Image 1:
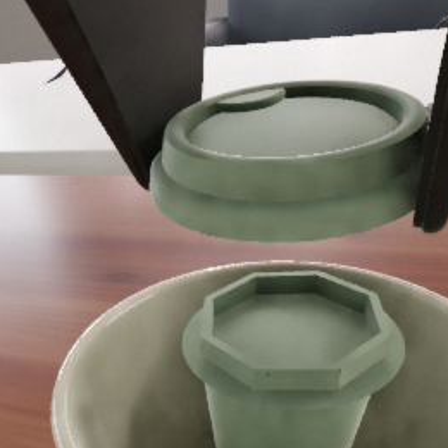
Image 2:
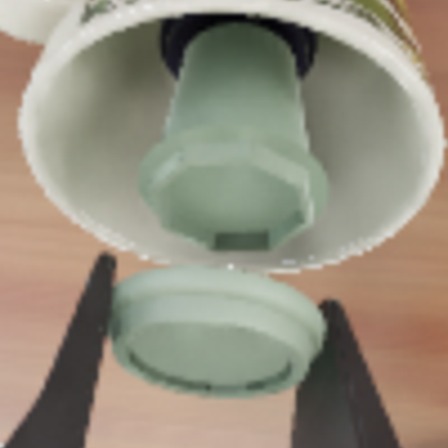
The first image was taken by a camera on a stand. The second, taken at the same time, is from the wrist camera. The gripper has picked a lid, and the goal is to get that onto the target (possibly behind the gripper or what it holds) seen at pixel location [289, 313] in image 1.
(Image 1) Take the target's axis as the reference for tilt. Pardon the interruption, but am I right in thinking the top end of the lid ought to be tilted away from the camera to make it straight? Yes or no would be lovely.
Yes

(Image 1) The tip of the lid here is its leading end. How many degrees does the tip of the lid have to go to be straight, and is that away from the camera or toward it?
4°, toward the camera

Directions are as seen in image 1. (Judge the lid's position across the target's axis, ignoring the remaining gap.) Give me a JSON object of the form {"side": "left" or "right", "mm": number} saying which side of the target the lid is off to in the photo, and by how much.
{"side": "left", "mm": 2}

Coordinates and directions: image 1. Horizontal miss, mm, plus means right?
-2 mm
